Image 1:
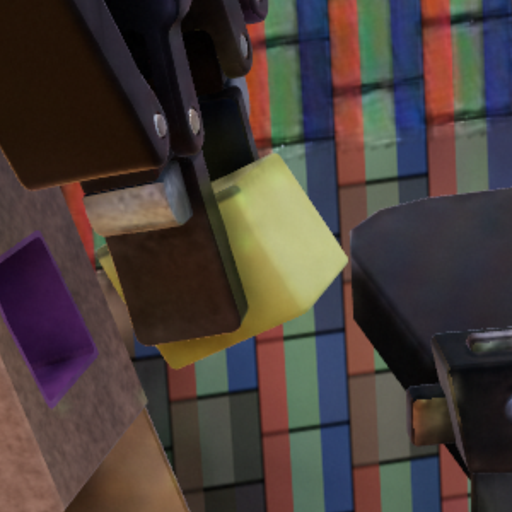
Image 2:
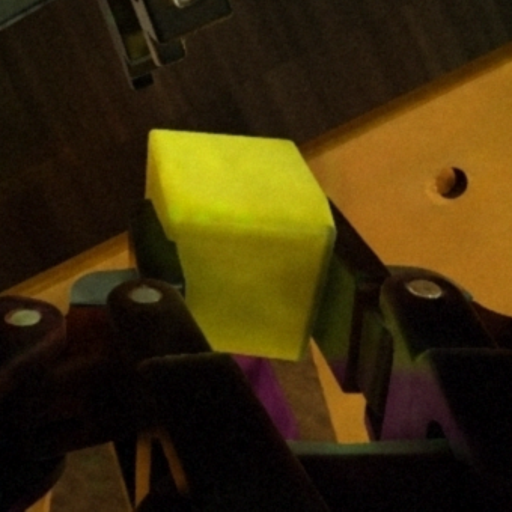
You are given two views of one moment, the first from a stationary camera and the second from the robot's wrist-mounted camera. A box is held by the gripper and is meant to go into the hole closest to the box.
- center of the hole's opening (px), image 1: (42, 313)
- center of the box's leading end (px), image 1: (153, 289)
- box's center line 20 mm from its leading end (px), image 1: (234, 251)
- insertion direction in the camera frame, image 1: [-0.86, 0.28, 0.44]
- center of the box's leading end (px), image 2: (217, 304)
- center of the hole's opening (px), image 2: (209, 399)
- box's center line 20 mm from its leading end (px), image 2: (227, 232)
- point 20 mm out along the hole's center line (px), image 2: (214, 329)
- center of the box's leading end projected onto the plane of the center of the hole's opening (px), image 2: (210, 393)
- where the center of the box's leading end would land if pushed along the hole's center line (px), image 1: (45, 321)
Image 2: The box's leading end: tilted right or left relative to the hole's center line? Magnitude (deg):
2.6° left
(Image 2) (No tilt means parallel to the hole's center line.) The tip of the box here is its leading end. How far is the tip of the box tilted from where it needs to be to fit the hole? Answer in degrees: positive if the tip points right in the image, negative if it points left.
-2.6°
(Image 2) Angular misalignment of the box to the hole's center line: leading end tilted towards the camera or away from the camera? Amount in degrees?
7.7° away
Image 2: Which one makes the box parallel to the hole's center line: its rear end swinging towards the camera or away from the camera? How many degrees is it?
7.7° away
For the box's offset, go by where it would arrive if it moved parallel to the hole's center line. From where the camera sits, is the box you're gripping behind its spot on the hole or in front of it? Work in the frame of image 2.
Behind
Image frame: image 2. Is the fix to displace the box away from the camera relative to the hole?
No
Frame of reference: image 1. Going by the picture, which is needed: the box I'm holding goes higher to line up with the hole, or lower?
higher
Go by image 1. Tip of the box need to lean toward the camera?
Yes
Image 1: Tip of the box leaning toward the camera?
No
